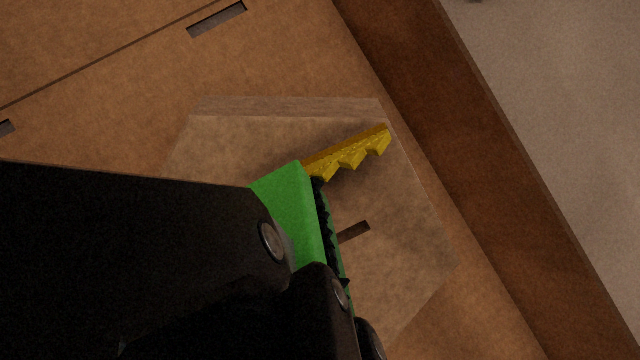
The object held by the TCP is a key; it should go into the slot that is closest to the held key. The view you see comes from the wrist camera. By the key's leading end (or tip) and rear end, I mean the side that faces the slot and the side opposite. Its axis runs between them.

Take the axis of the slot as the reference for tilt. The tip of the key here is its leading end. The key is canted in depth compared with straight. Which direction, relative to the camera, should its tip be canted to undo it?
Away from the camera

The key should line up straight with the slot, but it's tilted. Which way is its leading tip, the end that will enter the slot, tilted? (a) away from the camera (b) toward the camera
b

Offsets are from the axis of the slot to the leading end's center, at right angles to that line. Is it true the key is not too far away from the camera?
Yes
